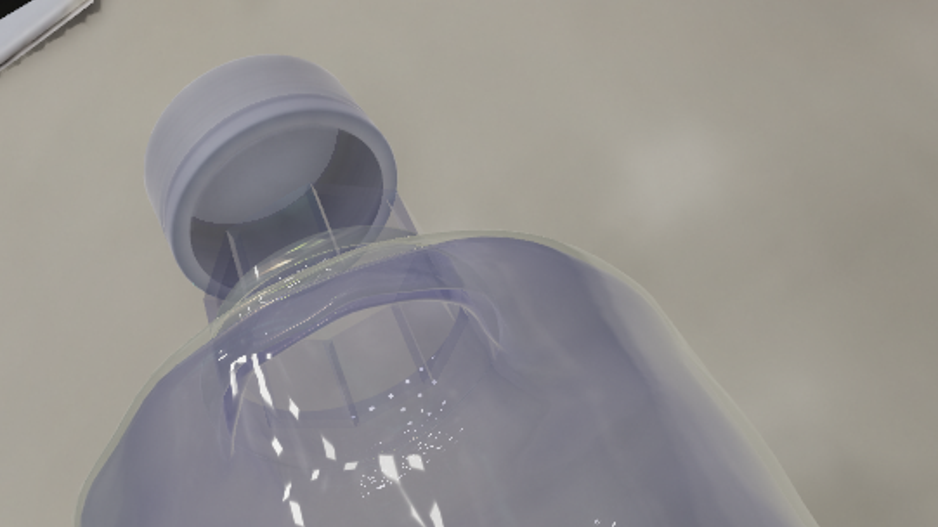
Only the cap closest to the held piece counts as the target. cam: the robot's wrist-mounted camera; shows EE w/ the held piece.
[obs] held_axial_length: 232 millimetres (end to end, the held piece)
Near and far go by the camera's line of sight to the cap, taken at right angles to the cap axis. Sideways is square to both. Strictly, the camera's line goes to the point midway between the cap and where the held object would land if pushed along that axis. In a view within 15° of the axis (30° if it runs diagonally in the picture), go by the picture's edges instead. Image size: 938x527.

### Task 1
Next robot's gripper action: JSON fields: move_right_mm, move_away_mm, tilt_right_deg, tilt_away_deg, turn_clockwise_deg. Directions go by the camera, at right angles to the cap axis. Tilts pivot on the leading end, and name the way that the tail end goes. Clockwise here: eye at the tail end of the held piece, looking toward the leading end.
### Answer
{"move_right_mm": 0.5, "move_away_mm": 7.2, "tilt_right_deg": 9, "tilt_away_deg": 1, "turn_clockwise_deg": 0}

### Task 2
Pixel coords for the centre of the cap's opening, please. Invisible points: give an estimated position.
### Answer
(289, 212)

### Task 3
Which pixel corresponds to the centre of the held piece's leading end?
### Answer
(319, 270)

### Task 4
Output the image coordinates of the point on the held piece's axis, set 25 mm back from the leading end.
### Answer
(389, 467)

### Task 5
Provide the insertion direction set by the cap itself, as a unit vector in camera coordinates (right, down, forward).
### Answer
[-0.38, -0.52, 0.77]

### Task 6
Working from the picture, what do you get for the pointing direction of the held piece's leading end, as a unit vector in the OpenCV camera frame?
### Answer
[-0.24, -0.58, 0.78]

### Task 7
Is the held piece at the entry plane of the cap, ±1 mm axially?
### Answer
no

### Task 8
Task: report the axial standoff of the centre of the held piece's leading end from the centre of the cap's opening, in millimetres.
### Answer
18 mm

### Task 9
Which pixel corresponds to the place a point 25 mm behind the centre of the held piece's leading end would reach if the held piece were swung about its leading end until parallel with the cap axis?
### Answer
(427, 449)

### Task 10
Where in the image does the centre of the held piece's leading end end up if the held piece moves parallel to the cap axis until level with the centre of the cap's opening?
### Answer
(263, 178)
